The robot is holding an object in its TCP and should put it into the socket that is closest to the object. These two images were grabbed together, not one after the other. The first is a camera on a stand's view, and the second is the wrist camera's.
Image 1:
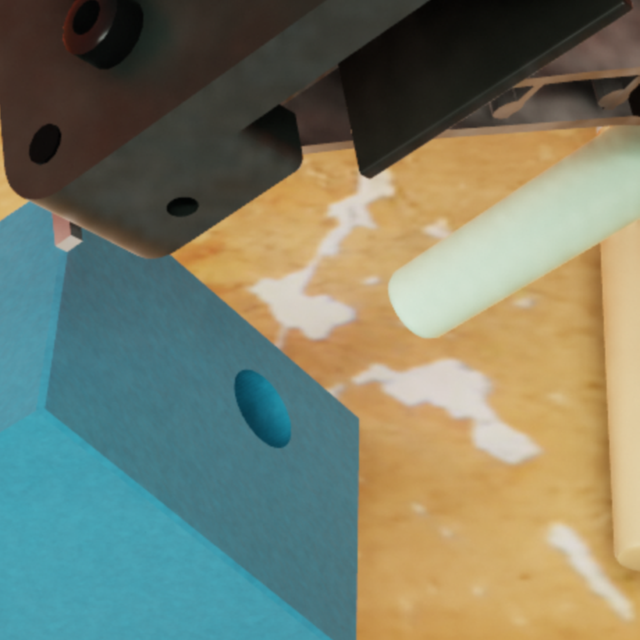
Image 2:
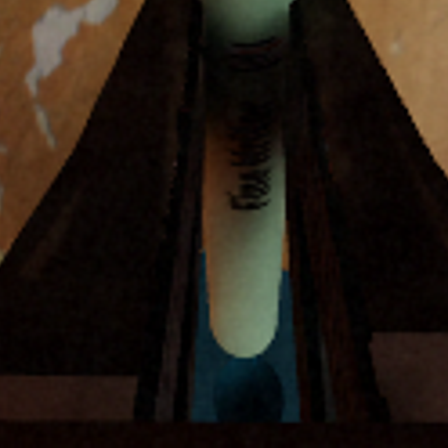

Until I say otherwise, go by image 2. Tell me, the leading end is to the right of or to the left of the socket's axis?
Left

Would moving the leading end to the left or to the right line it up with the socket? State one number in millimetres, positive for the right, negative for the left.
1

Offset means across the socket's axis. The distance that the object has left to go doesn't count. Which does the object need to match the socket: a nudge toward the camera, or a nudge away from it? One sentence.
It needs a nudge away from the camera.

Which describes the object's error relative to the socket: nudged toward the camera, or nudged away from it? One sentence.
It's nudged toward the camera.

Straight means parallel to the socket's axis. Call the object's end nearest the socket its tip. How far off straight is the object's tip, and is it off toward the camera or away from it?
4°, away from the camera

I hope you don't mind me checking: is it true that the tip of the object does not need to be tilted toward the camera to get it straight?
No

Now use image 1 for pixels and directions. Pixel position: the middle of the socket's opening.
[263, 408]

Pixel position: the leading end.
[410, 308]

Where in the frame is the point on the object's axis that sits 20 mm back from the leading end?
[542, 225]

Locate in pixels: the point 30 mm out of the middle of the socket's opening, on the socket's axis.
[456, 300]

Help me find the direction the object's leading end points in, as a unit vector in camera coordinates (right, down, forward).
[-0.64, 0.49, 0.60]

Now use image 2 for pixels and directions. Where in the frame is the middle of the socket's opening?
[248, 398]

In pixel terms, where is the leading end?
[243, 319]

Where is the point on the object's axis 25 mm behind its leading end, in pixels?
[244, 223]

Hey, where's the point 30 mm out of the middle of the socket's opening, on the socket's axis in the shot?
[249, 282]

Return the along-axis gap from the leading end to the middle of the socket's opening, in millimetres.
25

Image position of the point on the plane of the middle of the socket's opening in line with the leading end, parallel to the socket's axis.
[243, 414]

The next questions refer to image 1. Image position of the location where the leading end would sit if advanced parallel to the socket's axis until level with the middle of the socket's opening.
[252, 397]
